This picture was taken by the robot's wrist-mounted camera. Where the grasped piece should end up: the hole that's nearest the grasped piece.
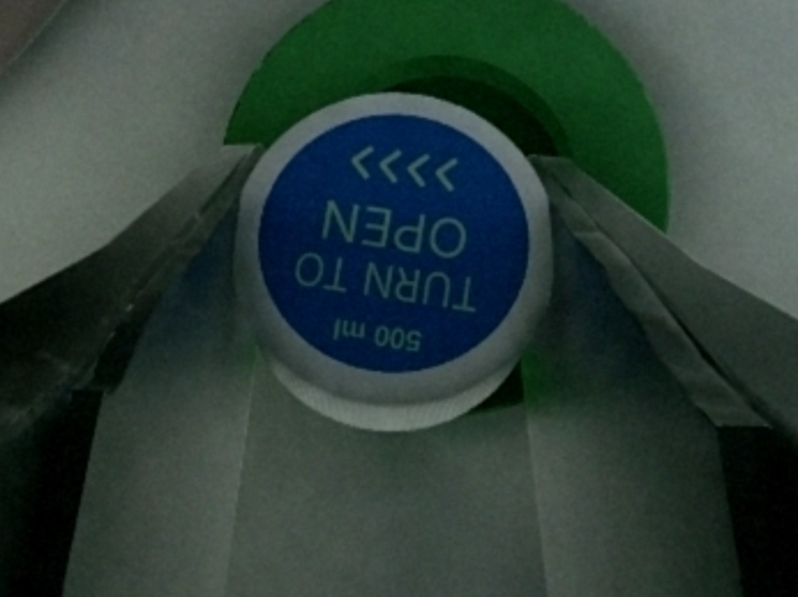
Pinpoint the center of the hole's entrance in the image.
(439, 188)
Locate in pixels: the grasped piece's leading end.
(390, 285)
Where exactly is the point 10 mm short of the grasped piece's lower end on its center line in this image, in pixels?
(392, 258)
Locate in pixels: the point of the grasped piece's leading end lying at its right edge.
(536, 287)
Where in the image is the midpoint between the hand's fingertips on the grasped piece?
(392, 132)
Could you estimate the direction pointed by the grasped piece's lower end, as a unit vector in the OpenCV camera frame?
[0.03, 0.28, 0.96]
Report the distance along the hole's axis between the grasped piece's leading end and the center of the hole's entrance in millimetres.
Can't tell exactly from nearly end-on: roughly 12 to 26 mm. A side view would settle it.
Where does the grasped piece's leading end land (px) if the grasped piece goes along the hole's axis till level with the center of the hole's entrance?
(396, 293)
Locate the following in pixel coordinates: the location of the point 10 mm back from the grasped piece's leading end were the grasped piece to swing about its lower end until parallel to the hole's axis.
(385, 278)
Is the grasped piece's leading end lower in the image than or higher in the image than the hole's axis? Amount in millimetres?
12 mm lower
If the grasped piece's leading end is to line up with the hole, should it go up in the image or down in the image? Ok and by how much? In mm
12 mm up
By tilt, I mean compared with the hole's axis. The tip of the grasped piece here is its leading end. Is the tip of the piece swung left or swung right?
It's swung left.
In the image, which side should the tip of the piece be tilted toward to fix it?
Right
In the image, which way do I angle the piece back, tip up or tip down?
Tip up
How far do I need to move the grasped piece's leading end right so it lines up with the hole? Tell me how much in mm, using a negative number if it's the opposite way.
5
